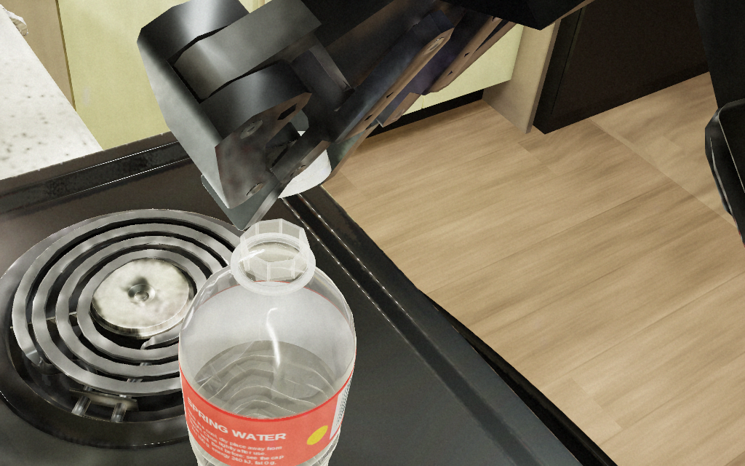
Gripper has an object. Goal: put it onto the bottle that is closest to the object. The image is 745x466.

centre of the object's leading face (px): (288, 180)
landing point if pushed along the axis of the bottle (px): (286, 242)
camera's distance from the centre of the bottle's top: 29.0 cm

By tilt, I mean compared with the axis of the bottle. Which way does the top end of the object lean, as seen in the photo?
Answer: Left

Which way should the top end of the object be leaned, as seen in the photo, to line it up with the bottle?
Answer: Right

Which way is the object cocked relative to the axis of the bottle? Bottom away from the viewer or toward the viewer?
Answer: toward
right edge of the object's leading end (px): (332, 169)
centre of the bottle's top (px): (275, 241)
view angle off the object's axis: 71°
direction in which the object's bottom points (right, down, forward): [0.24, 0.88, 0.41]
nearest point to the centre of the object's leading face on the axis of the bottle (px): (276, 179)
